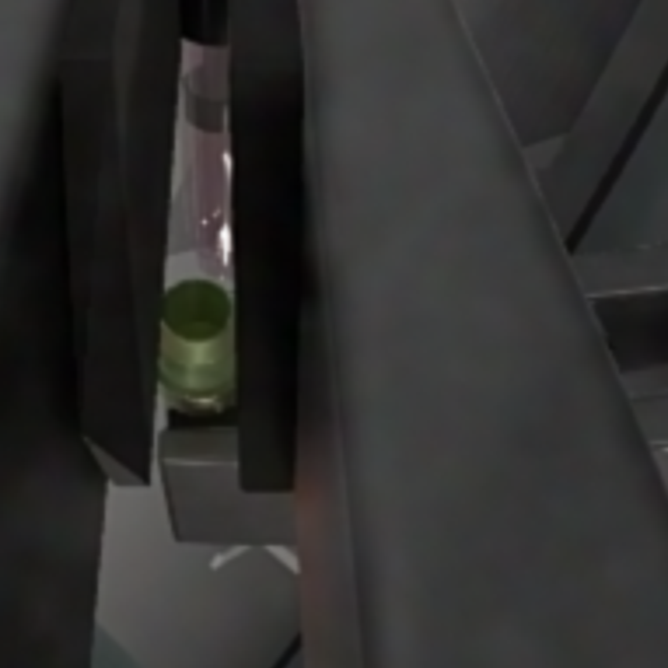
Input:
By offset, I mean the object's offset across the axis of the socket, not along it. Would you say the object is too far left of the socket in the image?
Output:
No
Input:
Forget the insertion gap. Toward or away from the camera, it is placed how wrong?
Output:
Too far away from the camera
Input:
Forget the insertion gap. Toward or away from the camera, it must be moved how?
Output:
Toward the camera
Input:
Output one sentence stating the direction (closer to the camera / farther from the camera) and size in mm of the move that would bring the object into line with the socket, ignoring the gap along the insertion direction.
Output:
Move it 3.8 mm closer to the camera.
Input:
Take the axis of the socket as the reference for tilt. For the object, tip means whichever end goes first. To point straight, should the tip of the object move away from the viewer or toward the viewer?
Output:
away
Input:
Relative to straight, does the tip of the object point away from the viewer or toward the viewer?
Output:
toward
